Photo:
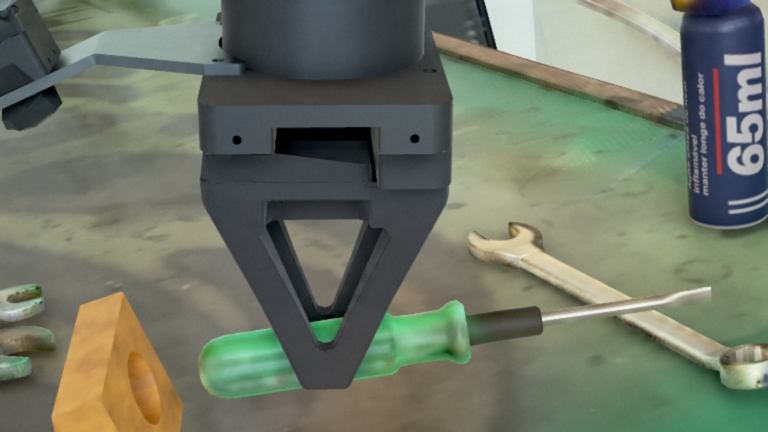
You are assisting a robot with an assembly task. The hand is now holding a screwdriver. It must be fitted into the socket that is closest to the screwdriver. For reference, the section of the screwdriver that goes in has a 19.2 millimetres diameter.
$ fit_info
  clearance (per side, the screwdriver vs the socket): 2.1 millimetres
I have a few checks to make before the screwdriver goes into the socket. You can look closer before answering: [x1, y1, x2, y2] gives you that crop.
[0, 22, 410, 432]
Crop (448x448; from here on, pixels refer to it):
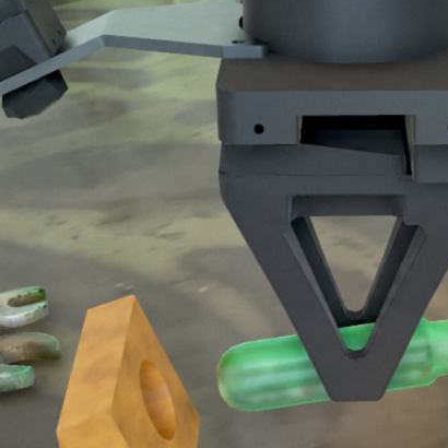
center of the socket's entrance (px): [157, 400]
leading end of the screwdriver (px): [218, 381]
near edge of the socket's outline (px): [144, 404]
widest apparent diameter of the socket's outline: 84 px
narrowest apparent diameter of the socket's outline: 27 px
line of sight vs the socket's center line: 72°
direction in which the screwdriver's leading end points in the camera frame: [-0.99, 0.15, -0.01]
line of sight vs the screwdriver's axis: 82°
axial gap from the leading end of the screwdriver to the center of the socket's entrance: 18 mm
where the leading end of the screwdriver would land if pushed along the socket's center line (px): [157, 401]
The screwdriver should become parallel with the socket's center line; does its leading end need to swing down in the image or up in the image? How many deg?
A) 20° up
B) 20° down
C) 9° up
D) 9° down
D
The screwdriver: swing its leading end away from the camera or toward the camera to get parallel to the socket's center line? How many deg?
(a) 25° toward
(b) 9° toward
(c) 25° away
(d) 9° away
d
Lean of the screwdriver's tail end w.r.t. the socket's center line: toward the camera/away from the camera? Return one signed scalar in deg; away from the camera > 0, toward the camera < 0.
9
